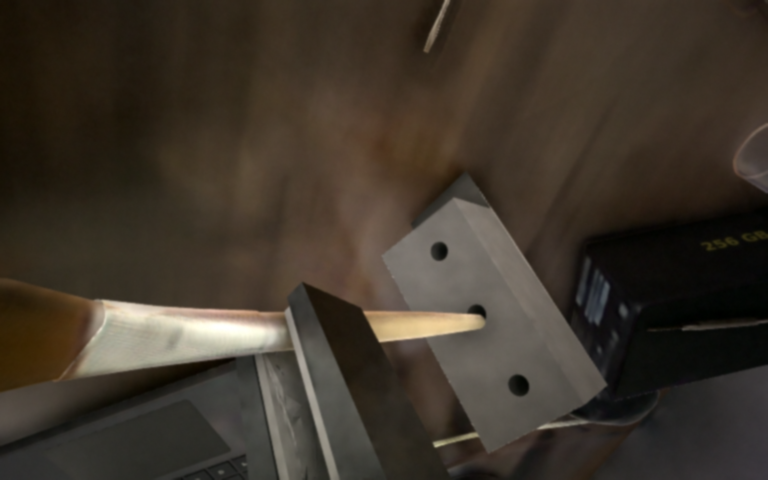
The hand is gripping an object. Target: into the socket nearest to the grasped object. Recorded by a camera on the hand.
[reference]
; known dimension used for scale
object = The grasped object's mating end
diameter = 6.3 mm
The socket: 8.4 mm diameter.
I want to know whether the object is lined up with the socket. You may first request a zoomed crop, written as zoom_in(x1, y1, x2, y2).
zoom_in(420, 270, 520, 370)
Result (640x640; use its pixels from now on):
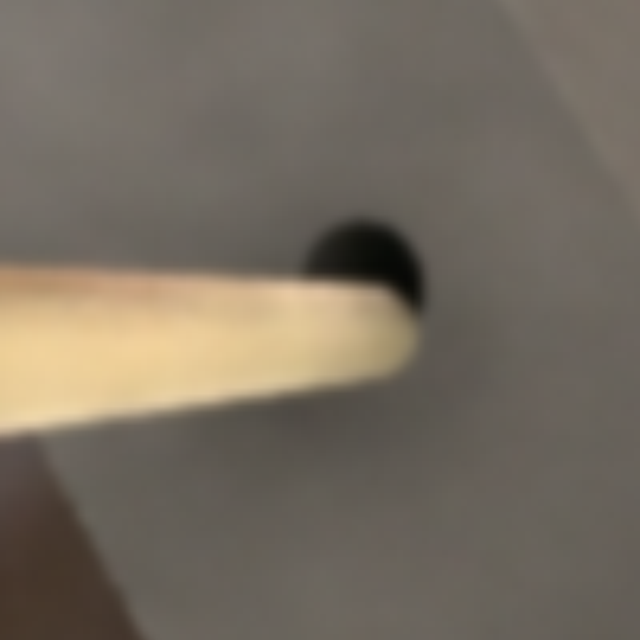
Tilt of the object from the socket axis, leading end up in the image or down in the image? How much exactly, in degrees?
2° down
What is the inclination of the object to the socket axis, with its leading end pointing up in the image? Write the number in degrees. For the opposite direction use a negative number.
-2
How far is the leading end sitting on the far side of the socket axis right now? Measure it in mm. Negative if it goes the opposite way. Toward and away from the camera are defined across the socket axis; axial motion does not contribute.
-3.9
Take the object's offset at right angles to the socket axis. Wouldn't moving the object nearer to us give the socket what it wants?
No
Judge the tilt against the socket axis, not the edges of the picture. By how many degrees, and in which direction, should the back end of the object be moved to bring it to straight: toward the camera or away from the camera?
6°, away from the camera
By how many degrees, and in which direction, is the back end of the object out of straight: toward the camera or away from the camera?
6°, toward the camera
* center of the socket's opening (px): [362, 286]
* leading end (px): [384, 330]
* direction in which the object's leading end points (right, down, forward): [0.47, 0.12, 0.87]
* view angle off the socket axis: 24°
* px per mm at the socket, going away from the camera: 14.4
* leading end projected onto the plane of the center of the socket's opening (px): [427, 323]
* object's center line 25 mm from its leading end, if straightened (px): [202, 359]
